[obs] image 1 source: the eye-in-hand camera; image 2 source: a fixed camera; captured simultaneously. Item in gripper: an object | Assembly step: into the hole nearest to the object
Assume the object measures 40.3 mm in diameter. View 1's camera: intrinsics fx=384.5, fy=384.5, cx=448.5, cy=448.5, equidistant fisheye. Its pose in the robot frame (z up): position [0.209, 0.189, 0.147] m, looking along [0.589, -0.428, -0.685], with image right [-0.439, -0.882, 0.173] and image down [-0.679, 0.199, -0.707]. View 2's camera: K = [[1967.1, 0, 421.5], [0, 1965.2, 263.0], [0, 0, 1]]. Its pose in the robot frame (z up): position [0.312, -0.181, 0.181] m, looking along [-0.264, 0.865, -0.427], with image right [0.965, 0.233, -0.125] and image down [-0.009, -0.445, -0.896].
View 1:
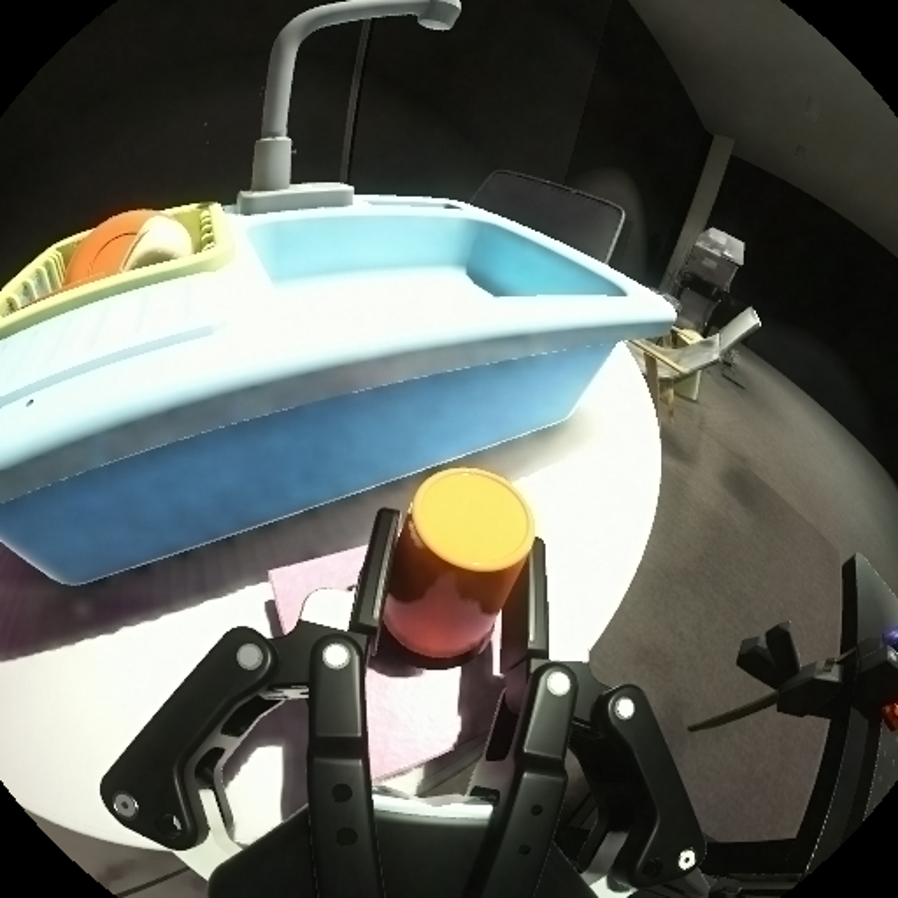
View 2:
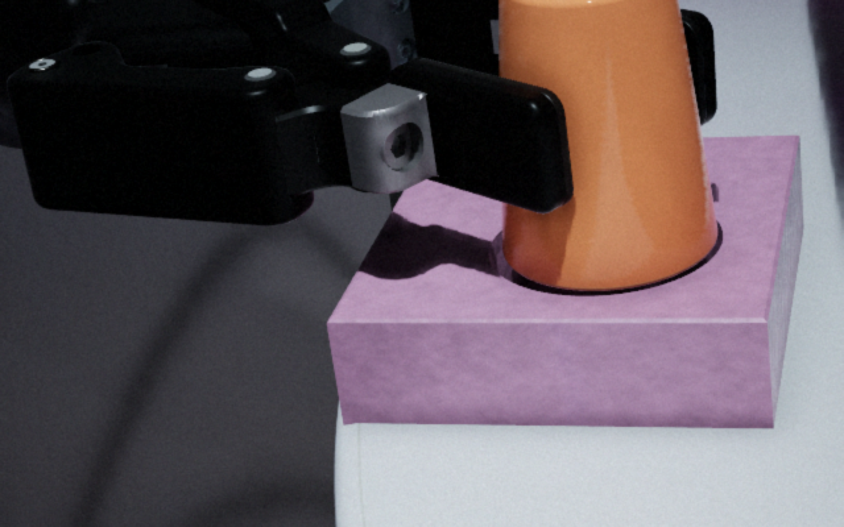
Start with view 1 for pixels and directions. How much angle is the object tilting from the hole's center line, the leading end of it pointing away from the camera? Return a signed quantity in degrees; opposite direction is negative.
-1
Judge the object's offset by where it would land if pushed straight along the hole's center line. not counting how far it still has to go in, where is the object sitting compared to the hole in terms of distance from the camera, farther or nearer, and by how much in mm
farther, 2.4 mm
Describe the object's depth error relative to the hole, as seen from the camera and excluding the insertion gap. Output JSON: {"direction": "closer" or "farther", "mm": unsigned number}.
{"direction": "farther", "mm": 2.4}
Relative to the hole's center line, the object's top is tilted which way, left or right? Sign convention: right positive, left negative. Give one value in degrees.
1
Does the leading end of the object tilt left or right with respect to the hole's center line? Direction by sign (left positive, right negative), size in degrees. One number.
1
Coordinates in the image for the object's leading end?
(438, 603)
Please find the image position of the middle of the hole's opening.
(433, 609)
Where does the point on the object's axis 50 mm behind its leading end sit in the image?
(473, 520)
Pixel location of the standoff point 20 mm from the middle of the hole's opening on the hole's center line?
(443, 585)
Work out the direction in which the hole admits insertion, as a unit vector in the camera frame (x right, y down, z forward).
[-0.17, 0.71, 0.69]
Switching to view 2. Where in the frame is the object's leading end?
(609, 240)
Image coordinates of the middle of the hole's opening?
(605, 242)
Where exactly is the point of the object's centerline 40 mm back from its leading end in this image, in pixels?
(591, 42)
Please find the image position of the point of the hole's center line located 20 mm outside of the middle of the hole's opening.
(595, 145)
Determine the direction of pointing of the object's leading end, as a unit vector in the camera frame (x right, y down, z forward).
[0.13, 0.88, 0.45]
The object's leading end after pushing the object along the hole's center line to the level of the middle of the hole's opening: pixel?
(610, 247)
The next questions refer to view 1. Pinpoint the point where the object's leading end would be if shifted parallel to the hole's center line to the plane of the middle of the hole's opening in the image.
(437, 604)
